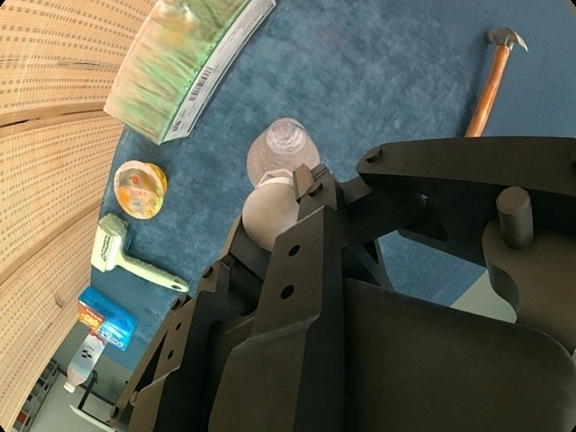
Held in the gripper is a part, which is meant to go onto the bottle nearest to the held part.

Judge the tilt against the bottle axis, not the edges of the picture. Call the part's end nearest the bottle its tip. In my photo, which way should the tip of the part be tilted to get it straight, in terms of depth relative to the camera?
Toward the camera
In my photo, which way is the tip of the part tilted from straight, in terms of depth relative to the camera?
Away from the camera
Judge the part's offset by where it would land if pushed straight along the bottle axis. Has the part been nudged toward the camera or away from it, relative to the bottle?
Away from it
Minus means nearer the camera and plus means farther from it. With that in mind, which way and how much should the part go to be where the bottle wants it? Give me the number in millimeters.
-4 mm
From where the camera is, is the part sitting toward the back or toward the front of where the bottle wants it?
back
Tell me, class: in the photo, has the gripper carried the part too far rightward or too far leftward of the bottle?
It has carried it too far rightward.
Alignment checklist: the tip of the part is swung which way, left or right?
right
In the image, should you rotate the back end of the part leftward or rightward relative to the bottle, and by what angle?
Rightward, 7°
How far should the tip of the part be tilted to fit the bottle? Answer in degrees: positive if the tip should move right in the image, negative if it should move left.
-7°
